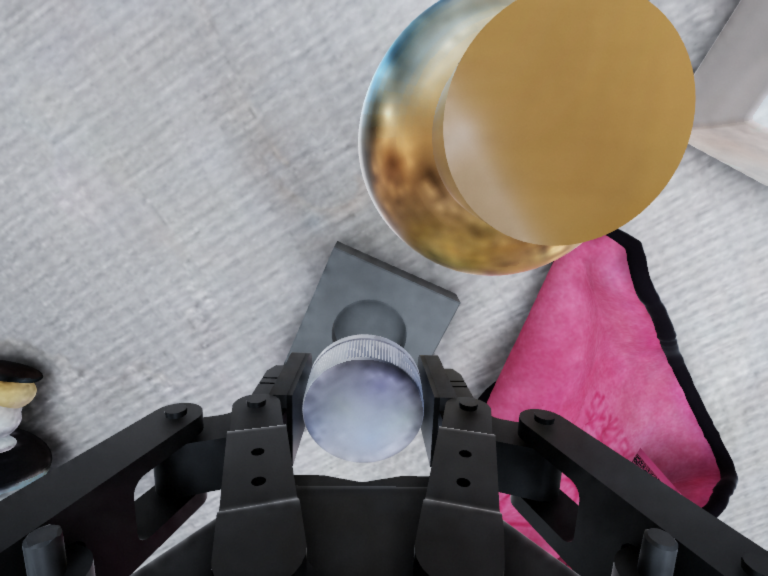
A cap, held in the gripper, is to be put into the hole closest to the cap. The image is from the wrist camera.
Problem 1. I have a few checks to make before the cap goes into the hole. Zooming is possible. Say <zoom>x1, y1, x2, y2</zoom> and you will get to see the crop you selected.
<zoom>230, 190, 570, 530</zoom>
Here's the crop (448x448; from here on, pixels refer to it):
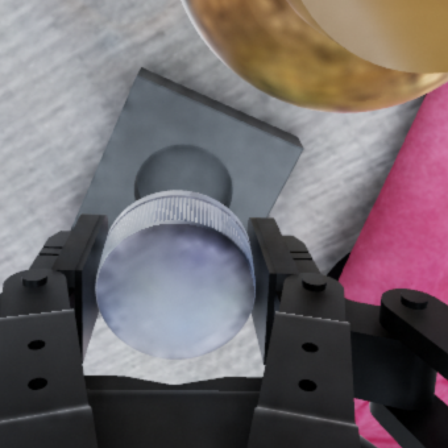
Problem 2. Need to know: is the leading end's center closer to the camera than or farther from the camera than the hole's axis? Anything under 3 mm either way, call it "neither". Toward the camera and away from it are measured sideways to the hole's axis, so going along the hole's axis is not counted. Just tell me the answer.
Closer
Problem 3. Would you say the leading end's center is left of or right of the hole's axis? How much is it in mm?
0.3 mm right
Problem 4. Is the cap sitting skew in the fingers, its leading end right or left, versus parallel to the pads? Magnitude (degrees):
1° right
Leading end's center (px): (177, 257)
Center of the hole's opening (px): (183, 191)
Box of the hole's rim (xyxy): [134, 144, 232, 235]
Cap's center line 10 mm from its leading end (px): (176, 277)
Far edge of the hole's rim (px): (179, 235)
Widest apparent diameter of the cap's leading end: 147 px
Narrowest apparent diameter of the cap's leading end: 129 px
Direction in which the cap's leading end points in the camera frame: [-0.01, -0.30, 0.95]
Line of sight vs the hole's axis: 23°
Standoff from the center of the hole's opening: 78.9 mm
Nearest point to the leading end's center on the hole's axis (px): (172, 302)
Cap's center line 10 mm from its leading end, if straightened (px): (176, 276)
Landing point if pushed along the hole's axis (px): (186, 159)
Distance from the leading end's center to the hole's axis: 14.2 mm
